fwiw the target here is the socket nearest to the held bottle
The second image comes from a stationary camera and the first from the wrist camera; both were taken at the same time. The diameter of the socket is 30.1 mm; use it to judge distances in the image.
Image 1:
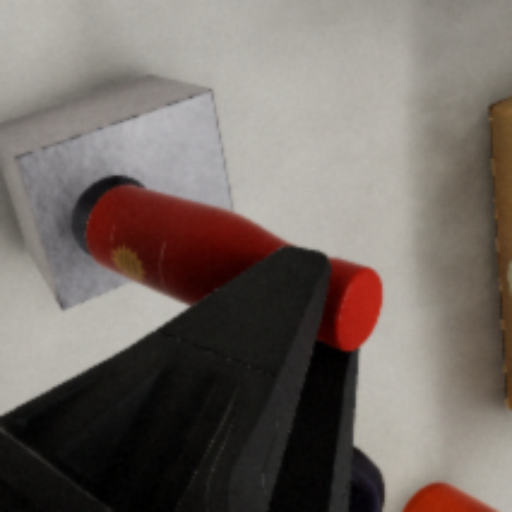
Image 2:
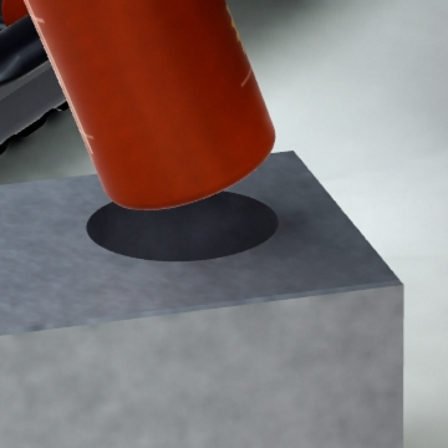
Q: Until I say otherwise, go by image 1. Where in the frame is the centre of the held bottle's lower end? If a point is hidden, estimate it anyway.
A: (117, 226)
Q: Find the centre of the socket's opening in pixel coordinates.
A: (113, 218)
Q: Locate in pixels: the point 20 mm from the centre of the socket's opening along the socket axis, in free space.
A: (137, 239)
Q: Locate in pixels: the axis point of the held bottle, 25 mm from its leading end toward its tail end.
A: (173, 246)
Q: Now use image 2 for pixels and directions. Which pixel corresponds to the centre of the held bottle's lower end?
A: (194, 170)
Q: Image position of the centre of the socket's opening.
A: (182, 223)
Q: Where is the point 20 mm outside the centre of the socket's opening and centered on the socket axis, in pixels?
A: (178, 104)
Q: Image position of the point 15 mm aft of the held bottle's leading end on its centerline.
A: (161, 87)
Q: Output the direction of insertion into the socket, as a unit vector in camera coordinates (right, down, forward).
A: [0.06, 0.92, 0.39]
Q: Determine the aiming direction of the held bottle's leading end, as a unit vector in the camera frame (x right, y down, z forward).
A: [0.37, 0.84, 0.40]
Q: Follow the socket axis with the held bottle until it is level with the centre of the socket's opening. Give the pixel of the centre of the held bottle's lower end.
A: (196, 225)
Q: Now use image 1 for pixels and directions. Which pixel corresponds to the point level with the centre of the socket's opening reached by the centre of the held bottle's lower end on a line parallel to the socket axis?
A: (107, 217)
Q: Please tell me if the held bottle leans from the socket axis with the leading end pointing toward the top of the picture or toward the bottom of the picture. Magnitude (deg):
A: Down, 3°
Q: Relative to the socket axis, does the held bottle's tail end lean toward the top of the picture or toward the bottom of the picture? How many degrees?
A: Up, 3°
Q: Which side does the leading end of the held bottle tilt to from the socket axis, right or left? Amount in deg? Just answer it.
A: Left, 18°
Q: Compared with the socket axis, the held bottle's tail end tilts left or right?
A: Right
